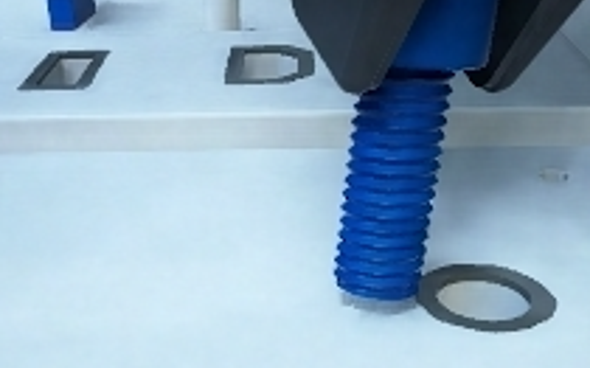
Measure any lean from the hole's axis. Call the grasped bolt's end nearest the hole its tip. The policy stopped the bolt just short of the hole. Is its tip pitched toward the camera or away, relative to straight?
Its tip is pitched toward the camera.
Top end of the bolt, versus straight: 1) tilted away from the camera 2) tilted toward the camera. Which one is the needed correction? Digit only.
2
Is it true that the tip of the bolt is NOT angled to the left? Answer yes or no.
no
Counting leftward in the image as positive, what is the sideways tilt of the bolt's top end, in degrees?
-2°
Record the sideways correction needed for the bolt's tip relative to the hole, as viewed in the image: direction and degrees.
Right, 2°
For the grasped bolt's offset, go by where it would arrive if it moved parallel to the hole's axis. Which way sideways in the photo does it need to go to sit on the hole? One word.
right
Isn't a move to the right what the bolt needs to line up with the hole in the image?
Yes
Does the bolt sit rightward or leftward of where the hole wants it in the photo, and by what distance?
Leftward, 10.1 mm
